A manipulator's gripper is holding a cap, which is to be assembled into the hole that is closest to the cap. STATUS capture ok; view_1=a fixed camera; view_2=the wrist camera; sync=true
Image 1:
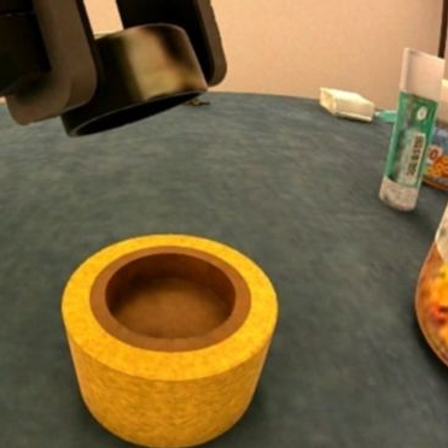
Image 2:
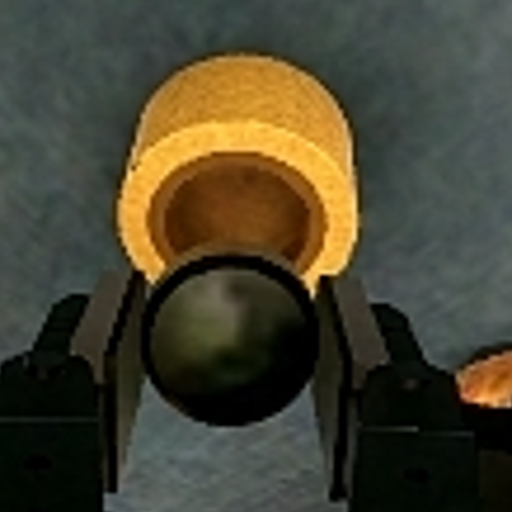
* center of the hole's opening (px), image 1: [170, 290]
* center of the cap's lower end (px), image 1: [138, 116]
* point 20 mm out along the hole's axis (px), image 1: [171, 217]
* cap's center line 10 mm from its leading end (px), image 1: [121, 72]
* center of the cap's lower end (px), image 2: [230, 320]
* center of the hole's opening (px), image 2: [237, 227]
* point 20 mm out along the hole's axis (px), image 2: [231, 286]
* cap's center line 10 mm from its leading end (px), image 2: [228, 336]
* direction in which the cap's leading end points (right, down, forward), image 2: [0.02, -0.01, 1.00]
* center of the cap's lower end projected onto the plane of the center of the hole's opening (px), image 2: [241, 192]
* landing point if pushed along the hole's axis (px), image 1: [144, 274]
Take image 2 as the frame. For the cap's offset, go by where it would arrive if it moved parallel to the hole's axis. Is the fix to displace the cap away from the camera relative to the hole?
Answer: Yes
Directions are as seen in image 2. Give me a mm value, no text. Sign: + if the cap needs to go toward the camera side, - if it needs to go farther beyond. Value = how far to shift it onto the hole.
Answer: -9.1
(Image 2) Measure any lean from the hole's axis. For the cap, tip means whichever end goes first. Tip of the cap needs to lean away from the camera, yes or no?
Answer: No
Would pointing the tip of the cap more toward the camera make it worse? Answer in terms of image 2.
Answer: No
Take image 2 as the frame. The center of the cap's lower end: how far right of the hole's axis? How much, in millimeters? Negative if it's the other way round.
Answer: 0.3
